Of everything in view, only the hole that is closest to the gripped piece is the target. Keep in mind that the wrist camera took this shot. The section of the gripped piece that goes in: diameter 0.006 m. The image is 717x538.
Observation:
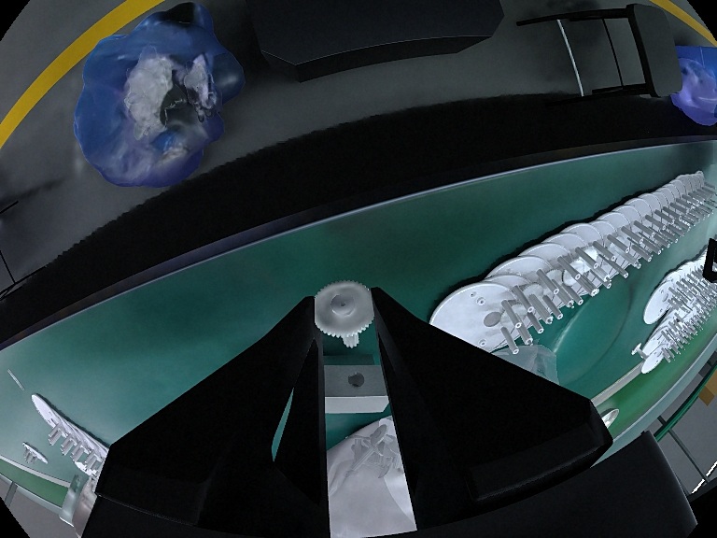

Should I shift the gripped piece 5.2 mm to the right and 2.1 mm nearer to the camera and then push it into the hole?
Not yet. Swing the gripped piece's tail end 9° to the right and 5° further from the camera, pivoting on its leading end. Then make that move, and slide it straight in.
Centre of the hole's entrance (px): [356, 379]
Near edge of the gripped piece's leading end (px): [350, 347]
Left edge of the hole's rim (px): [347, 378]
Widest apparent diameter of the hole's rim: 17 px
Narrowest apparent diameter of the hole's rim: 15 px
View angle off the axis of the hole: 22°
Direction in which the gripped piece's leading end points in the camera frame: [0.08, 0.63, 0.77]
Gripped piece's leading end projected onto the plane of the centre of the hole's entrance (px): [346, 373]
